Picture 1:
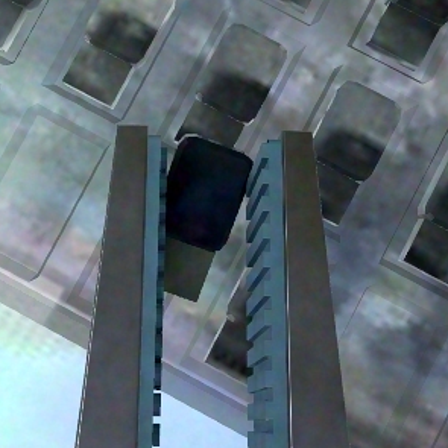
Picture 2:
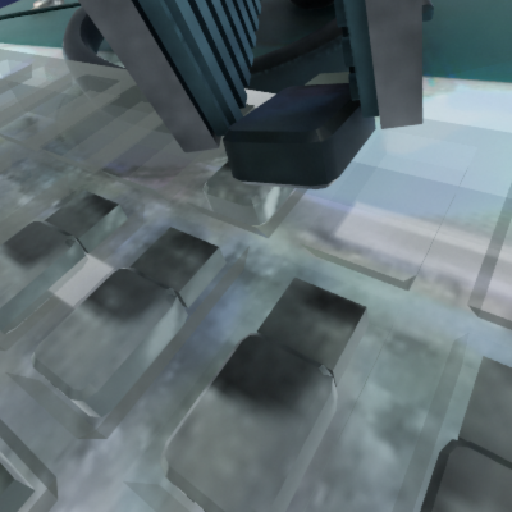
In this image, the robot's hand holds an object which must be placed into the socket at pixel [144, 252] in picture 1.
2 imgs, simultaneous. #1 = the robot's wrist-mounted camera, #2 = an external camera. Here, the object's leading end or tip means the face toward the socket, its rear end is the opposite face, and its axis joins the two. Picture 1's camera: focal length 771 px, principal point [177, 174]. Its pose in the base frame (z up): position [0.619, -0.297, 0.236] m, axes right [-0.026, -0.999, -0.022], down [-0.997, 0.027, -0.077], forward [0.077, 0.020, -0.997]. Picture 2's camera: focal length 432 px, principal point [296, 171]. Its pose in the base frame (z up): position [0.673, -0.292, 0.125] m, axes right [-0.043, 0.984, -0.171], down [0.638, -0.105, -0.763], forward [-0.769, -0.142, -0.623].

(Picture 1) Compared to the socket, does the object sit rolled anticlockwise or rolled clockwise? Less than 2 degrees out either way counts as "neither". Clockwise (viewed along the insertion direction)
anticlockwise

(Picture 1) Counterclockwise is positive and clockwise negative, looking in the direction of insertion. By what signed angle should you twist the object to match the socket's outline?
-8°

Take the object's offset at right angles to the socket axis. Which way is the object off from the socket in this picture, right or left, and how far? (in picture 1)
Right, 10 mm

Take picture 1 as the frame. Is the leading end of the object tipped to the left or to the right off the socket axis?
left

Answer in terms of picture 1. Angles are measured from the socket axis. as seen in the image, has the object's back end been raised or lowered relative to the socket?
it's been lowered.

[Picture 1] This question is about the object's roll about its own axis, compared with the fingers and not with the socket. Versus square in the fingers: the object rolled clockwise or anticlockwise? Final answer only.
clockwise

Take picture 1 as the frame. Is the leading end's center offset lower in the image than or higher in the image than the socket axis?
higher

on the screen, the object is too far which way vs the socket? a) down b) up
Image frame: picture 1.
b
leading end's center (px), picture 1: [192, 213]
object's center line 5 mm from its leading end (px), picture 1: [192, 218]
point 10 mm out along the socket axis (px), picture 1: [141, 253]
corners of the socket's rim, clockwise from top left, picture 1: [142, 159], [223, 202], [146, 346], [65, 302]
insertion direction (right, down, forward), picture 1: [0.02, 0.08, 1.00]
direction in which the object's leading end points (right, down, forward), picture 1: [-0.01, -0.15, 0.99]
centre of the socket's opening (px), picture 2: [394, 191]
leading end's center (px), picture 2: [324, 140]
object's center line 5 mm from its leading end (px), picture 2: [318, 107]
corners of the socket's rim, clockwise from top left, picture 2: [382, 129], [477, 147], [412, 284], [299, 242]
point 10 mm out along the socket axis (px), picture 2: [392, 147]
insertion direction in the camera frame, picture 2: [0.17, 0.76, 0.62]
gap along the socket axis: 18 mm
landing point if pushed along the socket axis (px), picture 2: [338, 227]
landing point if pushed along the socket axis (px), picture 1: [192, 215]
